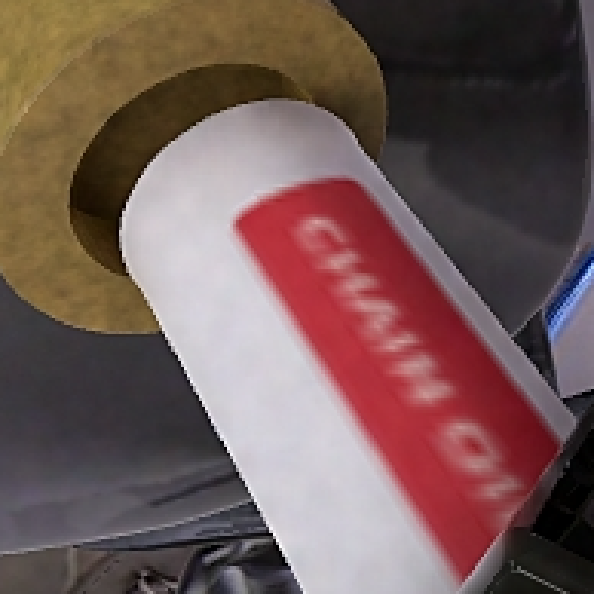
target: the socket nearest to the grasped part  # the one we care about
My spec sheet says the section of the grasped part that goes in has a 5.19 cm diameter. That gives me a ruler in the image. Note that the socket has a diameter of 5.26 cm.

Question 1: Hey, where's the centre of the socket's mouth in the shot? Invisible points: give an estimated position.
(202, 178)
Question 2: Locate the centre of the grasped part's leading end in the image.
(244, 205)
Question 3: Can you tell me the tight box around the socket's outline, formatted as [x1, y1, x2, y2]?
[69, 63, 323, 280]
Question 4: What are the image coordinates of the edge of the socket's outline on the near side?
(143, 90)
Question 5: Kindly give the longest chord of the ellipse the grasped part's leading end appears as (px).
261 px
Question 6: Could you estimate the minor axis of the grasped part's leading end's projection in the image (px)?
176 px
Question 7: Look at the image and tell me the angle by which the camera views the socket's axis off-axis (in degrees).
45.1 degrees
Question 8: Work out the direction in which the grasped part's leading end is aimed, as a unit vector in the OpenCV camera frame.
[-0.49, -0.62, 0.61]
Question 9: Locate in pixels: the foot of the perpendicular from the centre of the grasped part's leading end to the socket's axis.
(209, 189)
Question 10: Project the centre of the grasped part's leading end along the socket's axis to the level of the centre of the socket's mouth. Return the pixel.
(237, 194)
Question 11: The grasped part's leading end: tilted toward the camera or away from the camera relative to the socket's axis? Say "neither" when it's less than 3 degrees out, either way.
neither
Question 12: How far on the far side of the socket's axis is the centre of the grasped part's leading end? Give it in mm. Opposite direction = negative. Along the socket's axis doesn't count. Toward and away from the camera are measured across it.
9
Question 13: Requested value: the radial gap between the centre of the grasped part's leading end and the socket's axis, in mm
10 mm
